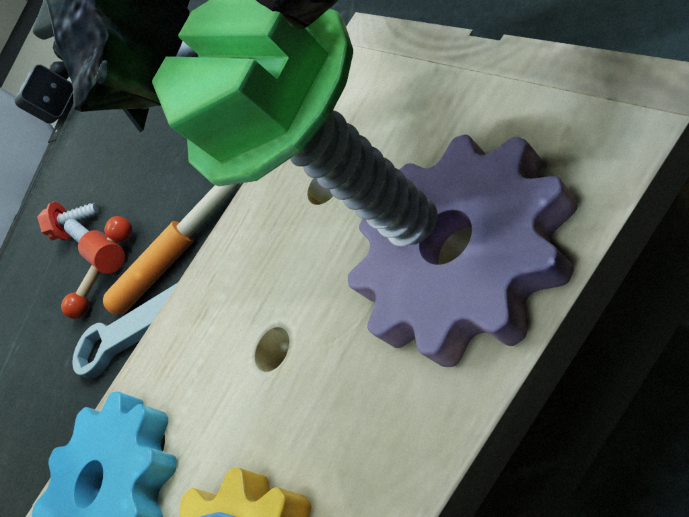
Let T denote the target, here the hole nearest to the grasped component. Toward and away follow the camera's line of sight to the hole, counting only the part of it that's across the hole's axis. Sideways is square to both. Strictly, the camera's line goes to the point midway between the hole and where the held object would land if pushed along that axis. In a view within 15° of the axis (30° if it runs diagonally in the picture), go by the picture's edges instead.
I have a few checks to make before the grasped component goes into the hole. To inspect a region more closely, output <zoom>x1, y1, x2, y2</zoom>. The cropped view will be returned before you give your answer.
<zoom>260, 70, 540, 350</zoom>
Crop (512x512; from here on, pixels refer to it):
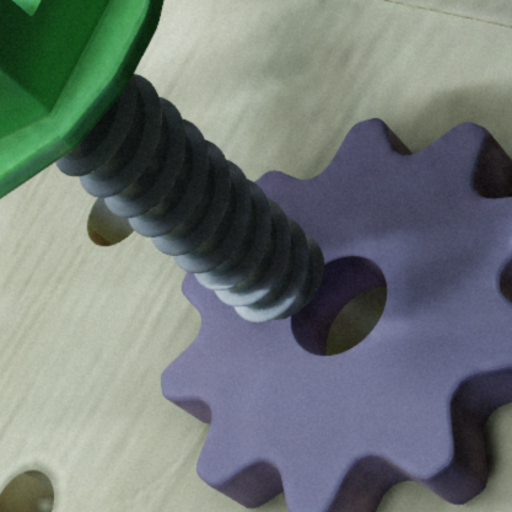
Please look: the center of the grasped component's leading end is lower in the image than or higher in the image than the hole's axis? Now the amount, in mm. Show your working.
Leading end at [284, 277], hole at [337, 304]
Gap along the axis ≈ 10.9 mm
Pushed straight in, it lands at [333, 318]
Its miss has a component of 12.7 px down in the image
Scale that way ≈ 8.35 px/mm
Offset = 12.7 / 8.35 = 1.5 mm
Answer: Lower, 1.5 mm
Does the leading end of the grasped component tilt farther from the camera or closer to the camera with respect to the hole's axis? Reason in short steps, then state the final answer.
Leading end at [284, 277]
30 mm back along its center line: [128, 139]
If it were straight, that would be at [119, 139]
The difference has a component of 6.8 px closer to the camera
At about 5.94 px/mm, that's 6.8 / 5.94 = 1.1 mm
Its back end leans asin(1.1 / 30) = 2° that way, so its leading end points farther from the camera
Answer: Farther
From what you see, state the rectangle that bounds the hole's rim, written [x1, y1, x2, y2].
[290, 256, 386, 354]
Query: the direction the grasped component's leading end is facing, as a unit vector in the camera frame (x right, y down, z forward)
[0.58, 0.41, 0.70]
